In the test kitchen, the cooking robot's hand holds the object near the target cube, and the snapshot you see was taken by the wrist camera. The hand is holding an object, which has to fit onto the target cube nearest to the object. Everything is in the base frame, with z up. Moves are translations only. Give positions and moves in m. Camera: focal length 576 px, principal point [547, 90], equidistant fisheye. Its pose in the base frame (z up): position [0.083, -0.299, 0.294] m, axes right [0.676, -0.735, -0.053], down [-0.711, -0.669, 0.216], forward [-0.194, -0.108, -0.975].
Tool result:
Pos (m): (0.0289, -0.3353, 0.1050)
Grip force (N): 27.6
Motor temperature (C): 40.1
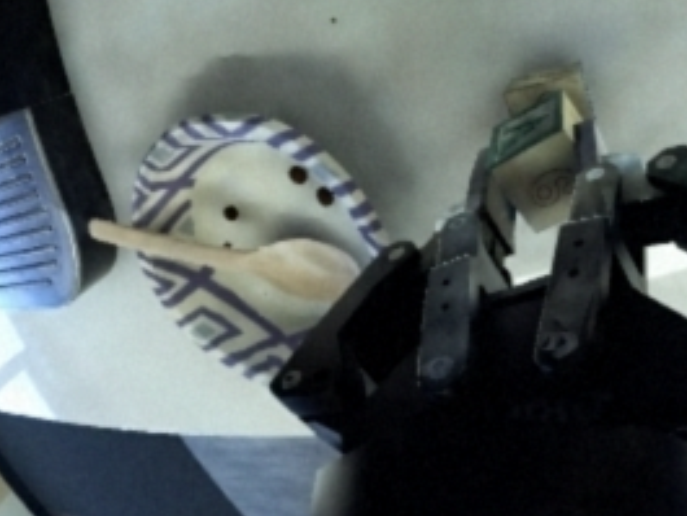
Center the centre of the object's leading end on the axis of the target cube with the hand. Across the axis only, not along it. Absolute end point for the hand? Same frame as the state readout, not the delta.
(0.0339, -0.3322, 0.1050)
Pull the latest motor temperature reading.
40.1 C
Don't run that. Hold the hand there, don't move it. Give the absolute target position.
(0.0289, -0.3353, 0.1050)
